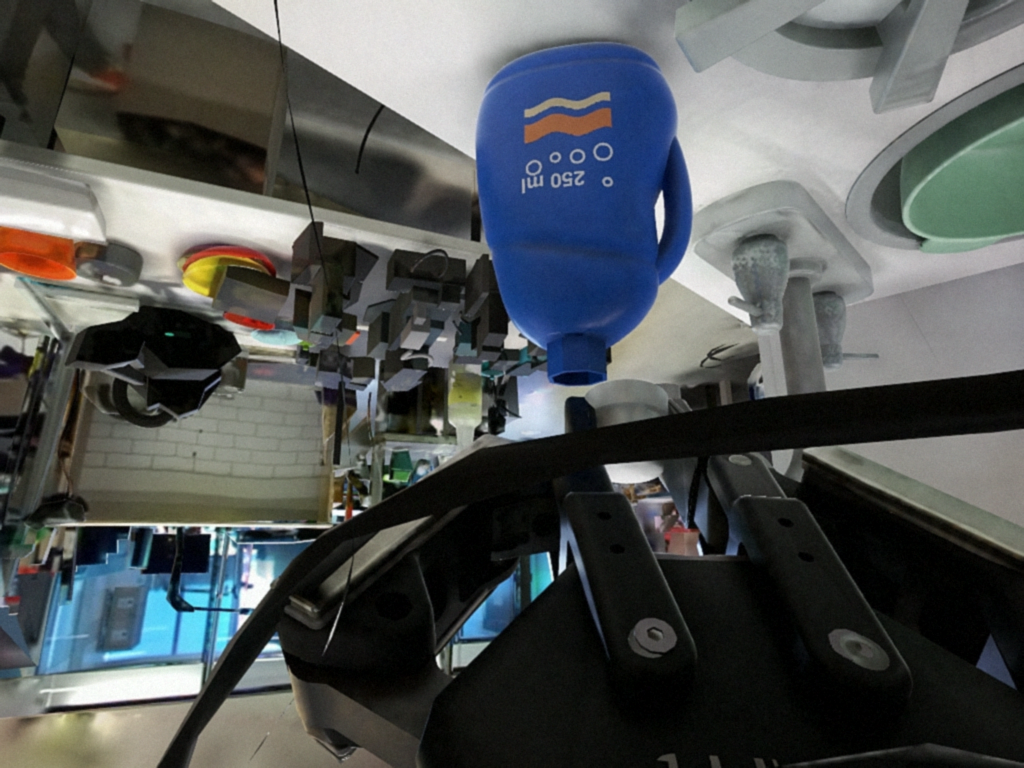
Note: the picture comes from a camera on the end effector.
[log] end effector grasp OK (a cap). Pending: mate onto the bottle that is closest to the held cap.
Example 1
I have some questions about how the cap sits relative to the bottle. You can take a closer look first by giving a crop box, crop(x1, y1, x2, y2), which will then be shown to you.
crop(470, 230, 770, 530)
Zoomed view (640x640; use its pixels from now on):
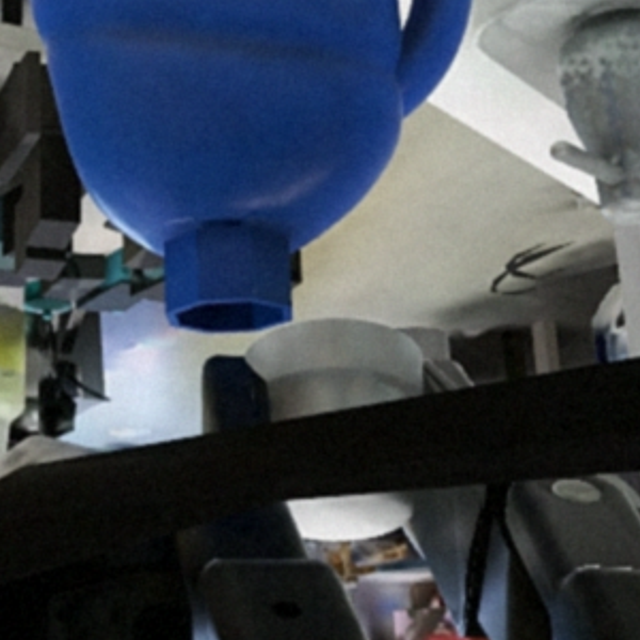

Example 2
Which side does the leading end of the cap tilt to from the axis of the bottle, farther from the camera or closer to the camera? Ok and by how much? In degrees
15 deg farther

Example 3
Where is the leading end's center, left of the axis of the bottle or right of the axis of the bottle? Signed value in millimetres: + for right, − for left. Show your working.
Leading end at (331, 360), bottle at (229, 317)
Gap along the axis ≈ 8.9 mm
Pushed straight on, it lands at (327, 300)
Its miss has a component of 98.6 px right
Scale that way ≈ 6.89 px/mm
Offset = 98.6 / 6.89 = 14.3 mm
=> 14.3

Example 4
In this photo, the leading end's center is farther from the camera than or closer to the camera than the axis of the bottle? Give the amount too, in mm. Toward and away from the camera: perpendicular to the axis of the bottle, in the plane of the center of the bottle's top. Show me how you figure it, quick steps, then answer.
Leading end at (331, 360), bottle at (229, 317)
Gap along the axis ≈ 8.9 mm
Pushed straight on, it lands at (327, 300)
Its miss has a component of 12.0 px closer to the camera
Scale that way ≈ 1.86 px/mm
Offset = 12.0 / 1.86 = 6.5 mm
=> 6.5 mm closer

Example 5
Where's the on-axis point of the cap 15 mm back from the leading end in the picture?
(337, 458)

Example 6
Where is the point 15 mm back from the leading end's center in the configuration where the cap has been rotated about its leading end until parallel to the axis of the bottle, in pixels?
(337, 466)

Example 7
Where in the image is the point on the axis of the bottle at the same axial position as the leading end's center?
(231, 374)

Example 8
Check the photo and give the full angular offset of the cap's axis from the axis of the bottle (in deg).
15
